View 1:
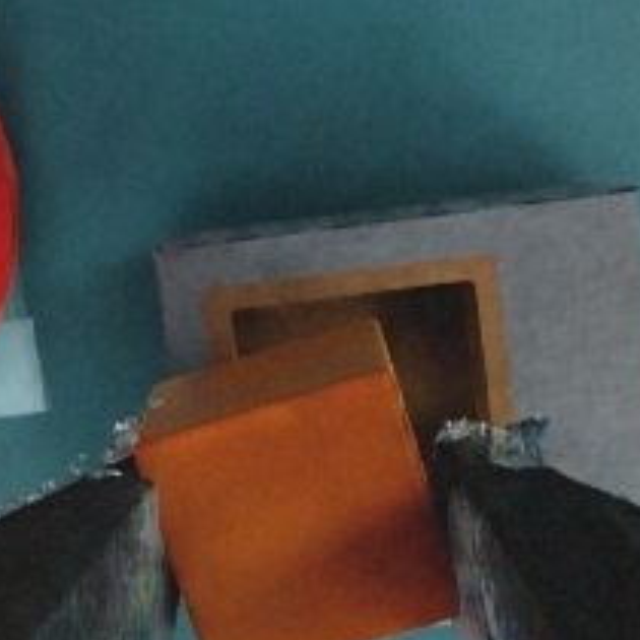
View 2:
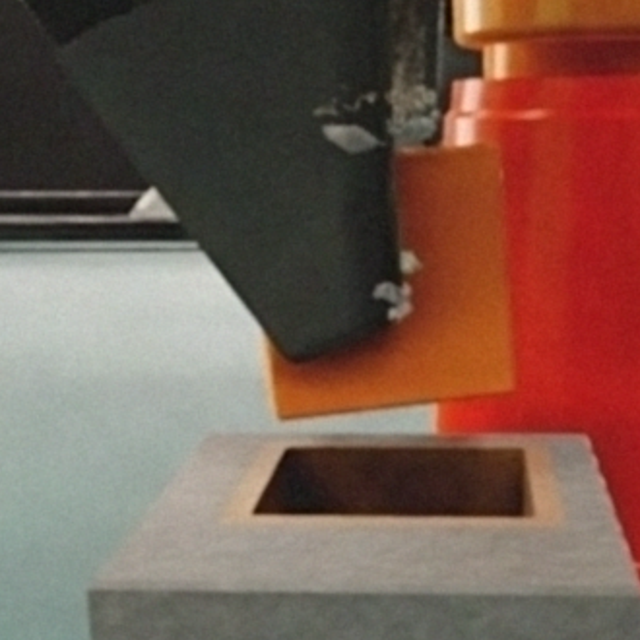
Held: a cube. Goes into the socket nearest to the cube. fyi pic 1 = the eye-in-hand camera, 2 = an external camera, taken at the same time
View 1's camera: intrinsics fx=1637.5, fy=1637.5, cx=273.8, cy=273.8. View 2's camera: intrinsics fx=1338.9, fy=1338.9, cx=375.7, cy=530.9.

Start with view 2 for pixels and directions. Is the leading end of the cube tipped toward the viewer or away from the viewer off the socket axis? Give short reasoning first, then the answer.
If it were straight, the cube would be seen about 78° from end-on
It's seen about 80° from end-on
Its tail end leans 80 - 78 = 2° away from the viewer, so its leading end points toward the viewer
So: toward

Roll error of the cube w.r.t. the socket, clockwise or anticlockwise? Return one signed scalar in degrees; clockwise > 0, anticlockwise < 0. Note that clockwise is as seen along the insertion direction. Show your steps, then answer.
Across its leading end, its midline runs from (271, 403) to (494, 377)
Matched to the socket, that would run from (272, 399) to (496, 380)
So it's rolled about 10° anticlockwise
So: -10

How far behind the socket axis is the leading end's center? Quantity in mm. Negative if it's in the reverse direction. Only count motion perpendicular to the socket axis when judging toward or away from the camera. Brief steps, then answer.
Leading end at (383, 390), socket at (398, 478)
Gap along the axis ≈ 7.9 mm
Pushed straight in, it lands at (384, 459)
Its miss has a component of 19.0 px away from the viewer
Scale that way ≈ 2.39 px/mm
Offset = 19.0 / 2.39 = 7.9 mm
So: 7.9

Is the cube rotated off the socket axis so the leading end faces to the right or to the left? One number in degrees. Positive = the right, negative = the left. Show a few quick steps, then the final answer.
Leading end at (383, 390)
10 mm back along its center line: (374, 297)
If it were straight, that would be at (382, 297)
The difference has a component of 8.0 px to the left
At about 9.35 px/mm, that's 8.0 / 9.35 = 0.9 mm
Its tail end leans asin(0.9 / 10) = 5° that way, so its leading end points to the right
So: 5

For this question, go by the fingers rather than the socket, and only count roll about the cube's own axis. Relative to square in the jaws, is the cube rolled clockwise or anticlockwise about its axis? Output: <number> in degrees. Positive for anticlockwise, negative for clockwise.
15
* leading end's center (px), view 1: (298, 457)
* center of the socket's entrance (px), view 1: (365, 418)
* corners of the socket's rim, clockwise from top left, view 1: (226, 310), (475, 279), (503, 524), (258, 555)
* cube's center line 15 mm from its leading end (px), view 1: (299, 500)
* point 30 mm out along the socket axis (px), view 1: (385, 470)
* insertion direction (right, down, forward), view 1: [-0.01, -0.07, 1.00]
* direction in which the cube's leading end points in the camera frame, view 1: [0.01, -0.16, 0.99]
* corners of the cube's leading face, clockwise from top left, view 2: (267, 385), (473, 361), (518, 395), (276, 423)
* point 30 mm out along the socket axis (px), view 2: (397, 184)
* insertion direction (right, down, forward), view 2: [0.01, 0.95, 0.30]
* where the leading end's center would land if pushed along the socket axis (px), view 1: (297, 444)

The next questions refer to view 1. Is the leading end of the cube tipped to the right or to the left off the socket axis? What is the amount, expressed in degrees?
1° right
